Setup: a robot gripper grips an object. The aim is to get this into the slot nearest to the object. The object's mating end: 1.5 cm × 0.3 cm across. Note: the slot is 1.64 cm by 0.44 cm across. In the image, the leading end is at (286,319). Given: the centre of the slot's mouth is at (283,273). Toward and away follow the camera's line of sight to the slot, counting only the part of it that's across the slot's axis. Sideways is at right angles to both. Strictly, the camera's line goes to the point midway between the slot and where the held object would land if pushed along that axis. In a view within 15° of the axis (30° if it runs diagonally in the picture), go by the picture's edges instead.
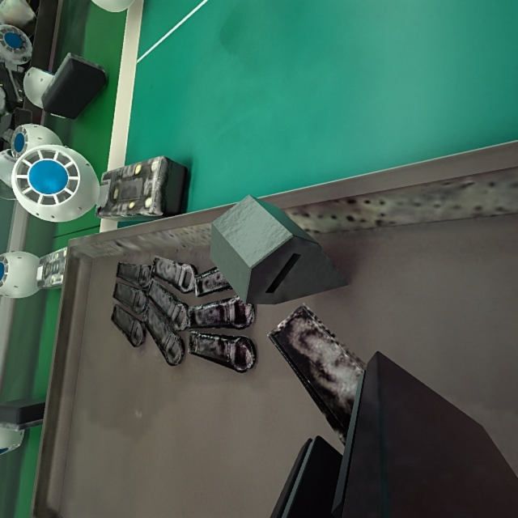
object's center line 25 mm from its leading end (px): (347,390)
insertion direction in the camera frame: [-0.55, -0.61, 0.57]
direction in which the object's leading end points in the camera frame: [-0.56, -0.60, 0.57]
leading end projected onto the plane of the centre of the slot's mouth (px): (262,291)
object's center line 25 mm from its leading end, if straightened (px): (346,391)
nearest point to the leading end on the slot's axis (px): (308,301)
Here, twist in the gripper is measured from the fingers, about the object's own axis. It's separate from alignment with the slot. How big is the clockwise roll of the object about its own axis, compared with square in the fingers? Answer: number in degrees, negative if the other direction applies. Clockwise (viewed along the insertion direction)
23
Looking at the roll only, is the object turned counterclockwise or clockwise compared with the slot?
clockwise
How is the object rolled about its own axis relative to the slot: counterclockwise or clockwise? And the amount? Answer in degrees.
clockwise, 25 deg
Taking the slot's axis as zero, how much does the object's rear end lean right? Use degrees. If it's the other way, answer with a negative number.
1
